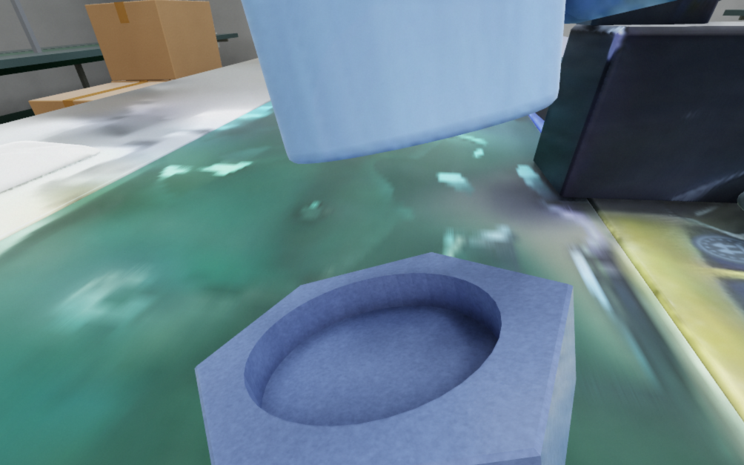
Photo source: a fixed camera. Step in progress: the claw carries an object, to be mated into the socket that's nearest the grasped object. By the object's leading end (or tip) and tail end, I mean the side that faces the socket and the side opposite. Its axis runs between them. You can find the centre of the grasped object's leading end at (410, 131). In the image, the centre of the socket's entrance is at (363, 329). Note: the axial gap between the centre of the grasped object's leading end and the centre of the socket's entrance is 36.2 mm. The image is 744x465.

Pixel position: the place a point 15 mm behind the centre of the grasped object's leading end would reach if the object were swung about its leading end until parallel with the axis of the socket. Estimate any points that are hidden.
(394, 48)
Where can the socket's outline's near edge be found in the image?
(365, 422)
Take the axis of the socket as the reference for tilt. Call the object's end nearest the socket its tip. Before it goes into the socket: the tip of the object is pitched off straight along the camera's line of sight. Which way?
Away from the lens
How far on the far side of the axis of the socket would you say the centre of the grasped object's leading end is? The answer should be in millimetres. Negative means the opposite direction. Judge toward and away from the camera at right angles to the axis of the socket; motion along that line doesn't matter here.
12.0
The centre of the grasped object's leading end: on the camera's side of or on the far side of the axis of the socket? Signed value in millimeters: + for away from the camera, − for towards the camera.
12.0
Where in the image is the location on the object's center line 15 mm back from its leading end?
(400, 46)
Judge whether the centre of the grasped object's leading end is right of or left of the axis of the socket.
right
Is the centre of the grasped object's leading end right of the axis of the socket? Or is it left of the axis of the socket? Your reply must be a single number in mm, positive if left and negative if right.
-19.7
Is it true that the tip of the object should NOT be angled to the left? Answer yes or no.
yes
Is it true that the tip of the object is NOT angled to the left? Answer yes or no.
no
